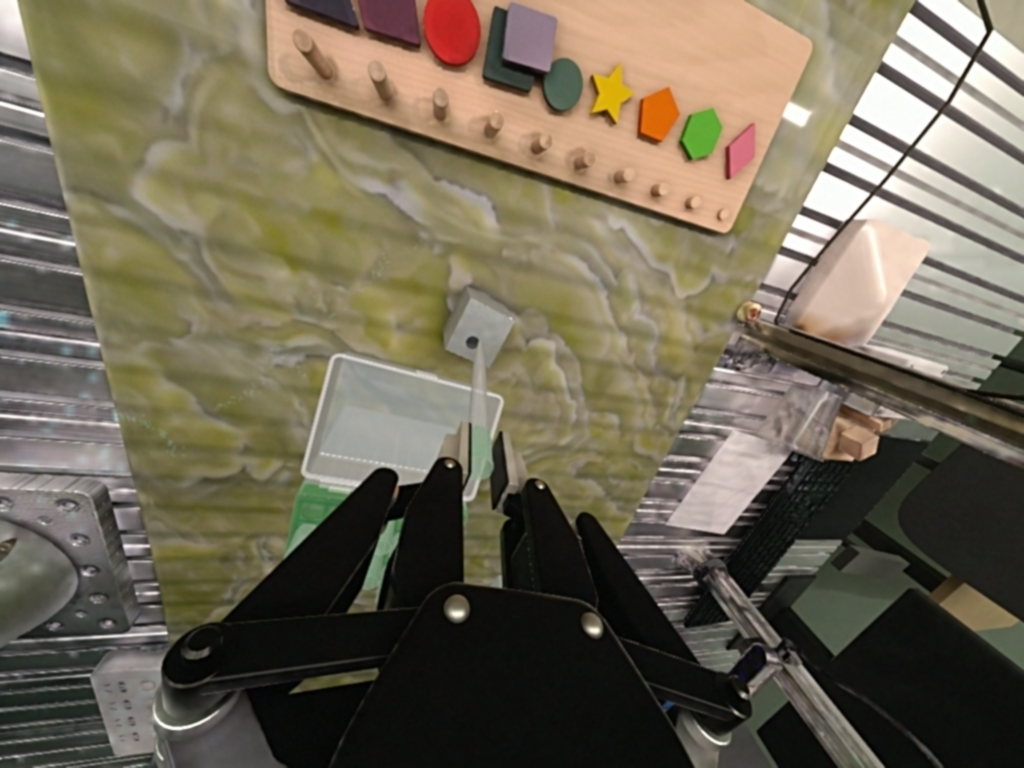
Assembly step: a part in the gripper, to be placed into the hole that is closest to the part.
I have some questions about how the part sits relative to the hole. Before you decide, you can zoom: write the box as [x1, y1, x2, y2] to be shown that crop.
[440, 280, 540, 380]
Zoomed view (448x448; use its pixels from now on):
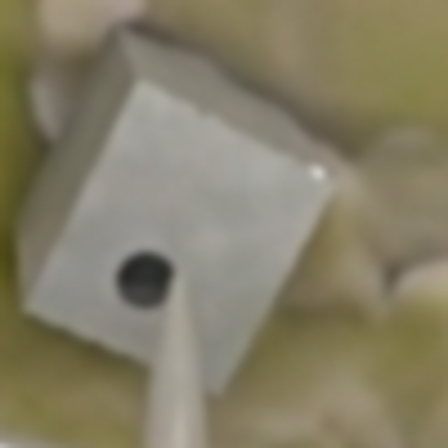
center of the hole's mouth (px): [146, 280]
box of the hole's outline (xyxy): [115, 251, 176, 309]
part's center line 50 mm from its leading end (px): [176, 396]
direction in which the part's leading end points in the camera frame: [-0.08, -0.50, 0.86]
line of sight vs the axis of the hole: 20.0°
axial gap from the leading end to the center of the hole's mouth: 1.3 mm
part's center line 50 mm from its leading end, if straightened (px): [214, 377]
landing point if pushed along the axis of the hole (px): [177, 272]

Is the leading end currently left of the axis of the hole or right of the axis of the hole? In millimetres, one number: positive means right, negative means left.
6.1

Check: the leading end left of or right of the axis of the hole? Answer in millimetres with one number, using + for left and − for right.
-6.1

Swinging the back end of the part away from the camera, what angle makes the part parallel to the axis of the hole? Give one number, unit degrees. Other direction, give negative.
-1.4

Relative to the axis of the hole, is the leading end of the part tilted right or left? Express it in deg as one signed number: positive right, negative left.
7.8

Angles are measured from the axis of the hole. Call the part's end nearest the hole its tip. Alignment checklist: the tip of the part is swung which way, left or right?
right
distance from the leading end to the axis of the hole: 6.1 mm
